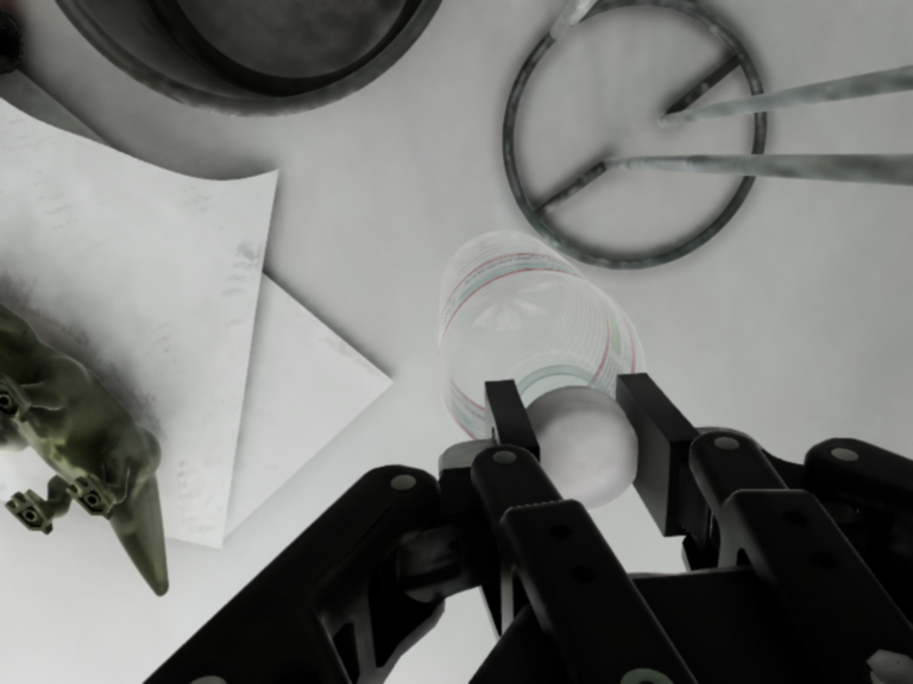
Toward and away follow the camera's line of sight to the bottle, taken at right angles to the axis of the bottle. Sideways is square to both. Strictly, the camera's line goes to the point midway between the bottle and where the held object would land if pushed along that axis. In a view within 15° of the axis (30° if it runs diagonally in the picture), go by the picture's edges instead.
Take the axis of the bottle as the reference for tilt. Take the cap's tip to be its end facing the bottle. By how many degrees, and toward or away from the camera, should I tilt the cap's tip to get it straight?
5 degrees, away from the camera.
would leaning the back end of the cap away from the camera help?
no
